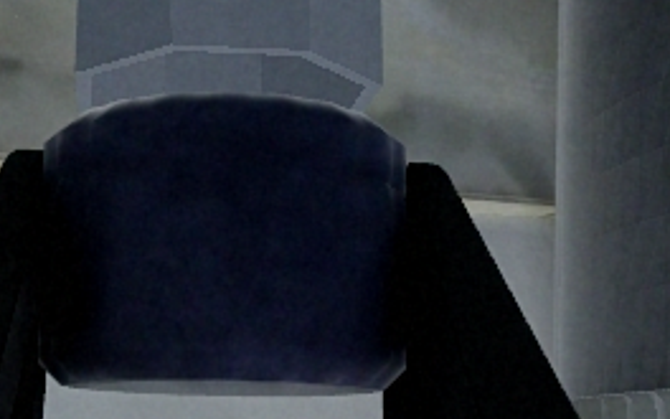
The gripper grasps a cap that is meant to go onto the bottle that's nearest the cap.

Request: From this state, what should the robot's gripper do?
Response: Shift the cap 4 mm toward the viewer. Then push it straight on.
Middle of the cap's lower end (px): (223, 137)
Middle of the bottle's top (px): (223, 99)
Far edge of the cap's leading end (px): (222, 176)
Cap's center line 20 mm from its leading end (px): (220, 345)
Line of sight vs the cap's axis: 75°
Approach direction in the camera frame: [0.03, -0.98, 0.21]
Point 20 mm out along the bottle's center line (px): (219, 312)
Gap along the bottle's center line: 2 mm
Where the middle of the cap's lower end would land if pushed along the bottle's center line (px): (224, 112)
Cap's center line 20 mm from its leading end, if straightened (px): (219, 345)
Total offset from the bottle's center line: 4 mm
